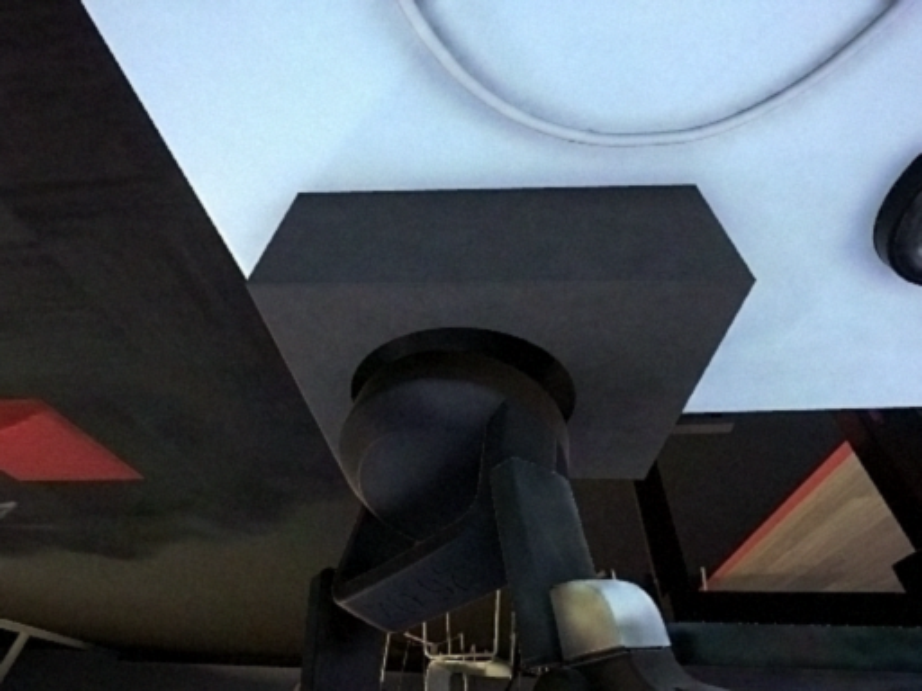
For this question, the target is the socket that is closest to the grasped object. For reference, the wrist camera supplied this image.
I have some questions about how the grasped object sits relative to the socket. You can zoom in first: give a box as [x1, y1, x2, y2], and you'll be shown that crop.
[240, 220, 700, 680]
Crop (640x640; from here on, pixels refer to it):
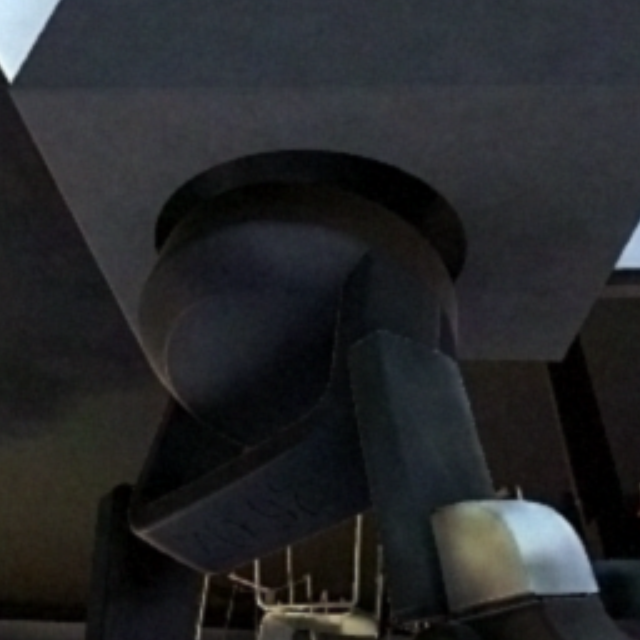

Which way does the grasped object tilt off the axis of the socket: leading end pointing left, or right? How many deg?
7° right

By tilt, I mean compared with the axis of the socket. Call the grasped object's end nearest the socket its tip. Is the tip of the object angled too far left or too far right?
Too far right

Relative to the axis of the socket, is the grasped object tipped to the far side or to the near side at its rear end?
Near side

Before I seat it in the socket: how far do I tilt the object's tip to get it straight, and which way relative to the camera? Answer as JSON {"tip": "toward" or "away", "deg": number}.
{"tip": "toward", "deg": 14}

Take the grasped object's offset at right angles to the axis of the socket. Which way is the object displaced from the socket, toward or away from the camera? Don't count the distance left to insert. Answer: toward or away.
away

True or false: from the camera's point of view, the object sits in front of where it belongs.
False
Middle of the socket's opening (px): [309, 257]
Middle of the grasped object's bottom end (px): [303, 304]
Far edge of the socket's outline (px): [305, 332]
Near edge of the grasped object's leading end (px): [315, 181]
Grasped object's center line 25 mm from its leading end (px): [284, 385]
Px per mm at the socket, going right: 3.9
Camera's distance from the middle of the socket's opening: 16.0 cm
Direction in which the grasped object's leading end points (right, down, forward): [0.16, -0.54, 0.83]
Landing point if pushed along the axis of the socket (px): [305, 270]
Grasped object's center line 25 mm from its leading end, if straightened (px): [297, 401]
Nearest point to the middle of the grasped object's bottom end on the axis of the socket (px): [307, 292]
